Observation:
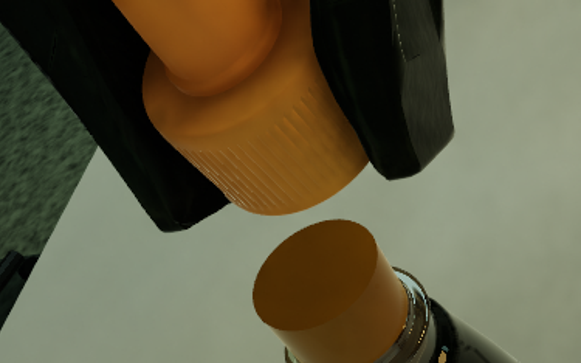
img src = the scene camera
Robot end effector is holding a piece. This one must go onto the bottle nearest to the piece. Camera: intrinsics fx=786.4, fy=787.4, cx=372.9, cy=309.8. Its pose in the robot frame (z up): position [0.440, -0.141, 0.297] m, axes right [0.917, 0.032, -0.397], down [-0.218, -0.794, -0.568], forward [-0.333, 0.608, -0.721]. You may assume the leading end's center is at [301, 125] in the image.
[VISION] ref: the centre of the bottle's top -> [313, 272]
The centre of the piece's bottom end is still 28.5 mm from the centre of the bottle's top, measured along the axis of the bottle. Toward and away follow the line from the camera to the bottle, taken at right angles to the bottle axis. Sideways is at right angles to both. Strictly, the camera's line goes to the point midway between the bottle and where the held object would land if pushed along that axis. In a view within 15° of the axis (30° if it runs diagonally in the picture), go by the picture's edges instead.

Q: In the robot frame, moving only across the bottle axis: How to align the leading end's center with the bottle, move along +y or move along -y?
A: -y

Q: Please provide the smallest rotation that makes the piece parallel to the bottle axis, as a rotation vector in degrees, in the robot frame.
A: [-13, 2, 0]

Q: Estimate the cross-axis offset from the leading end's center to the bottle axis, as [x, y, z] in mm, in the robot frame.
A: [-12.0, -3.4, 0.0]

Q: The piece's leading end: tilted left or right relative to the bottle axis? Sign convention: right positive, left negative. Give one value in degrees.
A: 8

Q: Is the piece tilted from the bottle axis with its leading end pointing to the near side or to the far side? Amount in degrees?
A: 10° to the far side
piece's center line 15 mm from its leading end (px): [246, 64]
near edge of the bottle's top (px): [340, 315]
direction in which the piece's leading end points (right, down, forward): [0.43, 0.37, 0.82]
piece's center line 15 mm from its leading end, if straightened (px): [251, 46]
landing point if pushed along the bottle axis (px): [375, 242]
